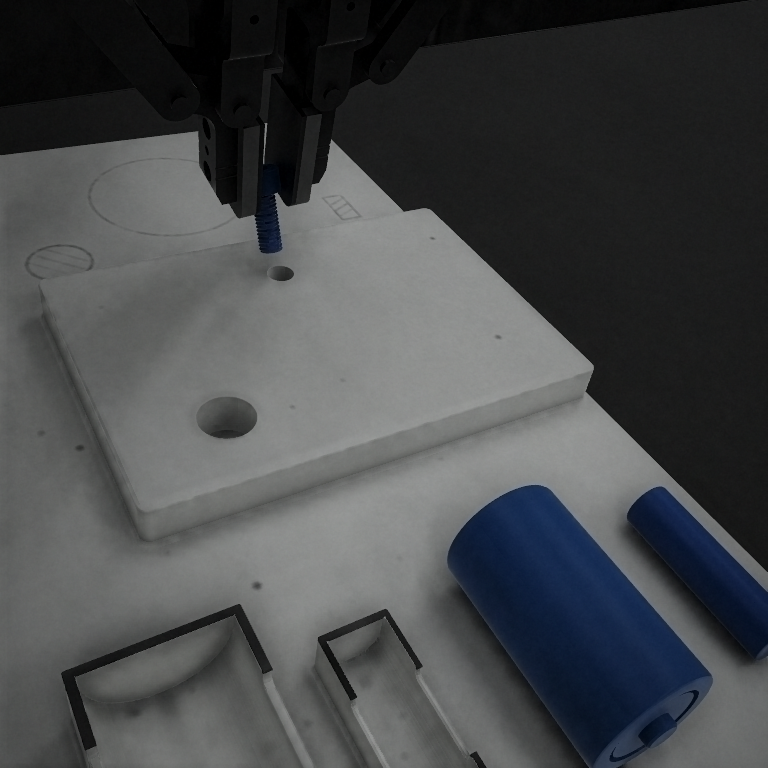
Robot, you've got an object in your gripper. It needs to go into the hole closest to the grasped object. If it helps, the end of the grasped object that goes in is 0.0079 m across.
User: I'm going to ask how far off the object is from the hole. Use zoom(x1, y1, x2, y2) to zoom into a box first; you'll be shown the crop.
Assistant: zoom(170, 180, 320, 330)
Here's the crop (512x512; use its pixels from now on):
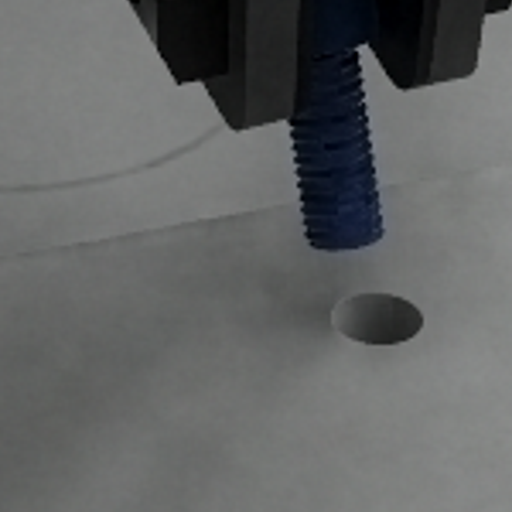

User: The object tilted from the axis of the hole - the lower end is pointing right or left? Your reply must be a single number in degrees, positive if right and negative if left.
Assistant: 10

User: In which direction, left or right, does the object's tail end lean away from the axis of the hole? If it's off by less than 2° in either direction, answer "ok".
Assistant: Left

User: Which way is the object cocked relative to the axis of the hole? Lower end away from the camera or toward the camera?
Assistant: Toward

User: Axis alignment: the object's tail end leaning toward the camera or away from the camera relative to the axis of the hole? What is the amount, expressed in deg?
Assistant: 16° away

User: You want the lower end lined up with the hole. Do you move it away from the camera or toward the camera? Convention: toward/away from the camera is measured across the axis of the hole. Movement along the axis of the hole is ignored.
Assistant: Toward

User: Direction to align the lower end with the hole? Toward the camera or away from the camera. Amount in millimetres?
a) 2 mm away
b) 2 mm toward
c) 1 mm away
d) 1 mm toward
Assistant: b

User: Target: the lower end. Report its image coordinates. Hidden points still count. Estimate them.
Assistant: (345, 238)

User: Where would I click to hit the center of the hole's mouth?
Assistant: (377, 317)

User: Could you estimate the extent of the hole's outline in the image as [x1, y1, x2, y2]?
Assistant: [332, 292, 422, 343]

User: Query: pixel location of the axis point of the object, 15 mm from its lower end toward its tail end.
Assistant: (324, 90)

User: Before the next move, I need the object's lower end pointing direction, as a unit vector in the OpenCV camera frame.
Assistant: [0.08, 0.89, 0.45]

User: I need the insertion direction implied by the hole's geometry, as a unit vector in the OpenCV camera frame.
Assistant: [-0.12, 0.74, 0.66]

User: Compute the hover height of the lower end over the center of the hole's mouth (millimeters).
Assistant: 8

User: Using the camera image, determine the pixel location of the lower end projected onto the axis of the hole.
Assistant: (380, 252)

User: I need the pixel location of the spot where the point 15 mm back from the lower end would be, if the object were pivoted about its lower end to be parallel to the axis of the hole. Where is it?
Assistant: (351, 106)

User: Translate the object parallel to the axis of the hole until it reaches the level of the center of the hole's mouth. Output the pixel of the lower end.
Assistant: (342, 303)
